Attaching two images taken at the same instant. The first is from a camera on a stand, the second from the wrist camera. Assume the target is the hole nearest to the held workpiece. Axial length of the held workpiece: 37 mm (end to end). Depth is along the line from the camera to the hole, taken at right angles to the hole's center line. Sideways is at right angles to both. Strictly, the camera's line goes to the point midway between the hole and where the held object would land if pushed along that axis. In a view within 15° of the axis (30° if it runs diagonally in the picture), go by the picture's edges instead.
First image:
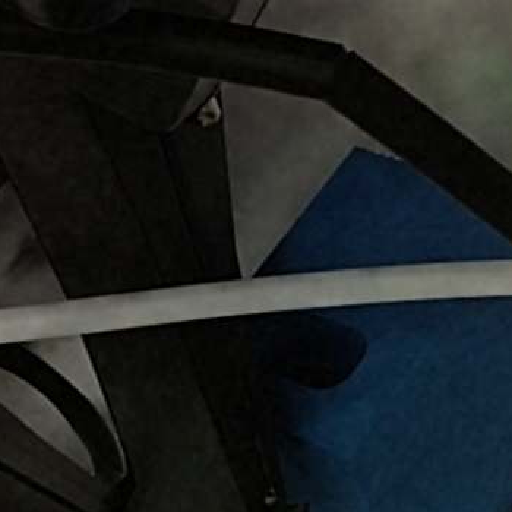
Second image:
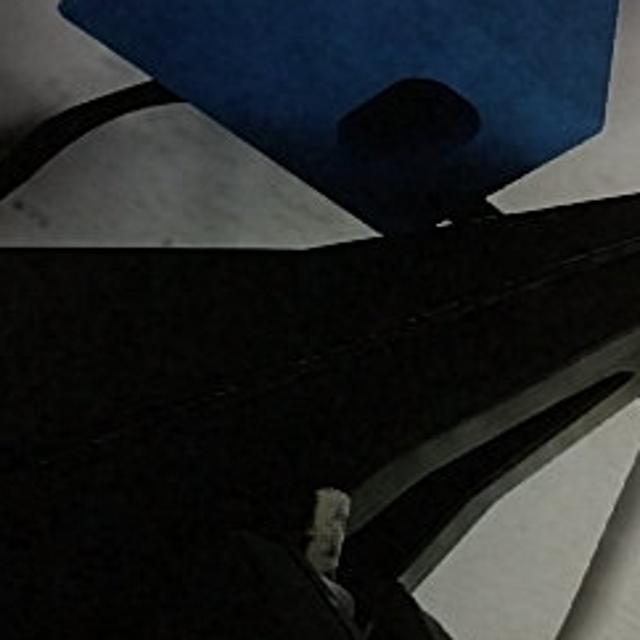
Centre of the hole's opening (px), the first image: (310, 349)
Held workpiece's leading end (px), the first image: (182, 109)
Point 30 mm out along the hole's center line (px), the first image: (212, 137)
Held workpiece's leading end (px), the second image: (303, 509)
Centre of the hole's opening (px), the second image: (407, 127)
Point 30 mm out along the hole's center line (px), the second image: (339, 468)
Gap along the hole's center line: 32 mm
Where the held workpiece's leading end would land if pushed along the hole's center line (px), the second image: (381, 140)
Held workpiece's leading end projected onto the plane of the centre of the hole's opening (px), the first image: (289, 340)

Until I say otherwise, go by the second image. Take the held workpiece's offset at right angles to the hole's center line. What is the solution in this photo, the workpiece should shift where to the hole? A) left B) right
B

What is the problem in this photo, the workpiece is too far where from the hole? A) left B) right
A

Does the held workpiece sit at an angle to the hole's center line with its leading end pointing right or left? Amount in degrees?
0.6 deg right

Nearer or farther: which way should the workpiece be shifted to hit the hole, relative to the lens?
Nearer

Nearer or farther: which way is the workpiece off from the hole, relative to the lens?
Farther
